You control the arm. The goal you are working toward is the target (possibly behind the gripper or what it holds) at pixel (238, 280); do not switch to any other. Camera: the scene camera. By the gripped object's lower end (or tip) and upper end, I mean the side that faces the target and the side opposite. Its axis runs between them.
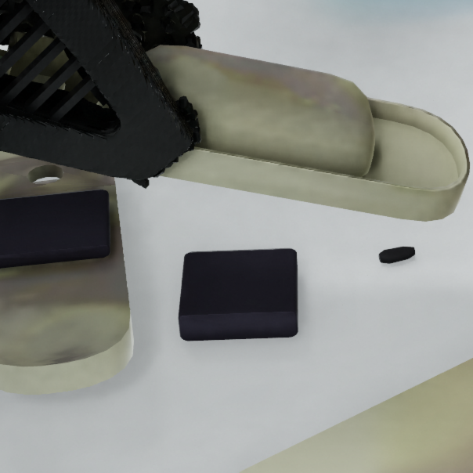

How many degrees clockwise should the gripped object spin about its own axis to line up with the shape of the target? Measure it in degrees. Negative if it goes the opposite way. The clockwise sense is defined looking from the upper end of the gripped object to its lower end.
1
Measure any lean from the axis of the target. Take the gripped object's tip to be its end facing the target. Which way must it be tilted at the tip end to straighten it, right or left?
right
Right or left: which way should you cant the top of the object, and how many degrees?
Left, 16 degrees
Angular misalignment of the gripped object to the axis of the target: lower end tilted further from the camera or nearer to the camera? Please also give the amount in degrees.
3 degrees further
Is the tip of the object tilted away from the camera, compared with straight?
Yes
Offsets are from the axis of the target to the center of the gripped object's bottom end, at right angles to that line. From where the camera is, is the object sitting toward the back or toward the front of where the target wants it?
front
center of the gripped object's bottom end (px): (213, 140)
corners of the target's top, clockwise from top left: (183, 250), (297, 246), (297, 312), (176, 317)
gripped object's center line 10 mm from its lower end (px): (223, 100)
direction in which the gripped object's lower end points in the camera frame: [-0.23, 0.80, 0.56]
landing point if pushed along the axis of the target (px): (227, 301)
